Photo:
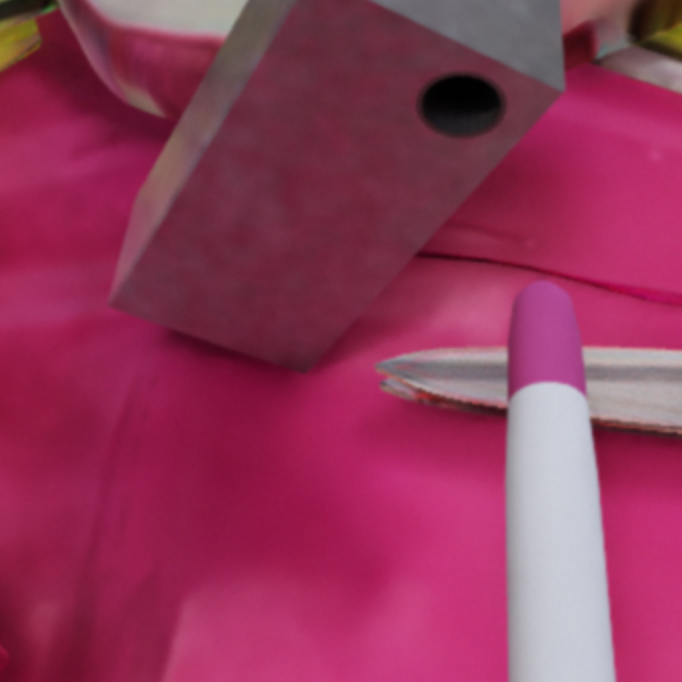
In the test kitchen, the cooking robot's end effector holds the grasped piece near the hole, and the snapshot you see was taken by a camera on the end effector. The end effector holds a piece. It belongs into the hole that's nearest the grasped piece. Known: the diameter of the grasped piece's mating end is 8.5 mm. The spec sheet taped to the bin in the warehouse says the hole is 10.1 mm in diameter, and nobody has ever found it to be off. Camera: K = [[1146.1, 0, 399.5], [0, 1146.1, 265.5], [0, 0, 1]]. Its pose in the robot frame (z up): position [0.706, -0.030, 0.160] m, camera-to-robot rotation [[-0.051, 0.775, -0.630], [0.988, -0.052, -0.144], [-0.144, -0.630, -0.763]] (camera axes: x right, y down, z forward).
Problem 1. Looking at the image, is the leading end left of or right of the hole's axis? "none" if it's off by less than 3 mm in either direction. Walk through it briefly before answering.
Leading end at [541, 292], hole at [461, 105]
Gap along the axis ≈ 26.4 mm
Pushed straight in, it lands at [536, 132]
Its miss has a component of 74.9 px right
Scale that way ≈ 7.77 px/mm
Offset = 74.9 / 7.77 = 9.6 mm
So: right

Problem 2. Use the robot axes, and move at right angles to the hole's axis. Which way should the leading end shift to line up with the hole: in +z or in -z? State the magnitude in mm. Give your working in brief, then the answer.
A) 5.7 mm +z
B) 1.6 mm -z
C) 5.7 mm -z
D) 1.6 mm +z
Move right ≈ -9.6 mm, along [0.00, 1.00, -0.07]
Move away from the camera ≈ -5.0 mm, along [0.00, -0.07, -1.00]
z: -9.6 × -0.07 + -5.0 × -1.0 = 5.7 mm
So: A

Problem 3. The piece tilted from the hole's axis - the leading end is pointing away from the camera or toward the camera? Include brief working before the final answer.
If it were straight, the piece would be seen about 52° from end-on
It's seen about 46° from end-on
Its tail end leans 52 - 46 = 6° toward the camera, so its leading end points away from the camera
So: away

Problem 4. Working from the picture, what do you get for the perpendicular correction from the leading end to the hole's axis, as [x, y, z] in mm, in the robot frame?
[0.0, -9.2, 5.7]

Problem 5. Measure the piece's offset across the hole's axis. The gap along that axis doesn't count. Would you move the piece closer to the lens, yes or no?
Yes

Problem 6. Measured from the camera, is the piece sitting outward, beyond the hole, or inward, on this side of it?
Outward

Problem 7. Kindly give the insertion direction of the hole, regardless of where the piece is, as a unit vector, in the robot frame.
[-1.00, 0.00, 0.00]

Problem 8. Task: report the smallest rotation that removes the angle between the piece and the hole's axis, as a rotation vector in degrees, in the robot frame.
[0, 7, -1]

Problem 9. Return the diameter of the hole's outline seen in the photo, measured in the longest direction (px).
79

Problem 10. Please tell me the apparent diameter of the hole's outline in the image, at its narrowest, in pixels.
58

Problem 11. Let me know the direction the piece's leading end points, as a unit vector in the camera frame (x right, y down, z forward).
[0.05, -0.70, 0.72]

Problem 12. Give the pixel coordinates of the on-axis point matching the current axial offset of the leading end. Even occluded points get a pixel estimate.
[457, 266]

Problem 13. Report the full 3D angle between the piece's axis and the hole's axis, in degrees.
7
